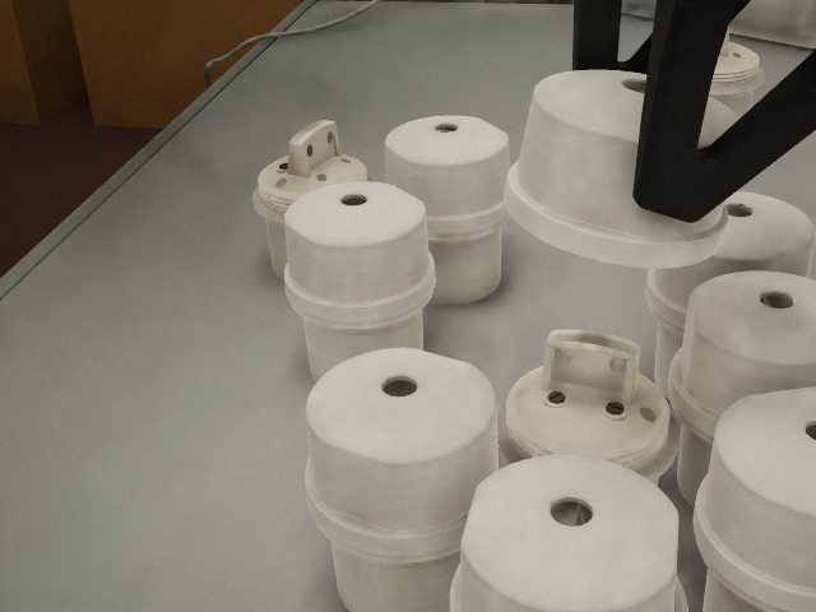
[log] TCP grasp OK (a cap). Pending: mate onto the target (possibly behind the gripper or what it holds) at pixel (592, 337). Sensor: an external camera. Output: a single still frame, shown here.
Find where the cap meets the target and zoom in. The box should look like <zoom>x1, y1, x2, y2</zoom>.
<zoom>336, 0, 816, 480</zoom>
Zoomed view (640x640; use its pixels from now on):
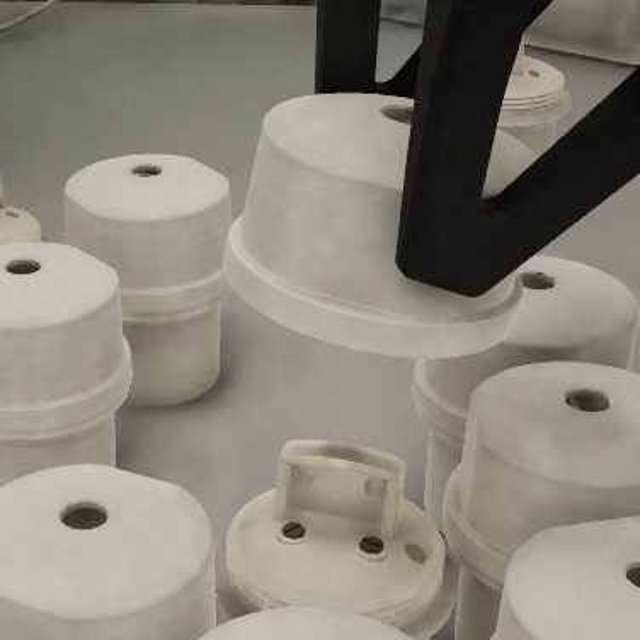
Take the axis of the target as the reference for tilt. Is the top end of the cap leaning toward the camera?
No
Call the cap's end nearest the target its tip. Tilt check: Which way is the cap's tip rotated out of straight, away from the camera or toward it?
The tip is rotated 2.8° toward the camera.
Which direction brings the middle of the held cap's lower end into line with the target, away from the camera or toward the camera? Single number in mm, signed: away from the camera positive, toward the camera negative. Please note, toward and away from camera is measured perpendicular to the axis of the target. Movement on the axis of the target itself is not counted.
8.9
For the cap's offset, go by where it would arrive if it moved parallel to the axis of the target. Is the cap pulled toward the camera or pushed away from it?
pulled
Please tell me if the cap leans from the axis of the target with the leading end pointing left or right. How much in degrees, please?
left, 9.1°
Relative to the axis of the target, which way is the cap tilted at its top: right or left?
right
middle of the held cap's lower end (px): (366, 288)
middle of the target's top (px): (341, 450)
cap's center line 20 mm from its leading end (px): (393, 180)
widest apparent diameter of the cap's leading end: 298 px
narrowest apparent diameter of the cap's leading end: 118 px
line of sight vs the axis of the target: 56.8°
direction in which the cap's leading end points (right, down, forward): [-0.12, 0.85, 0.50]
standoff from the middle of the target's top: 39.5 mm
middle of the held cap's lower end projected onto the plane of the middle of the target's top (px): (355, 477)
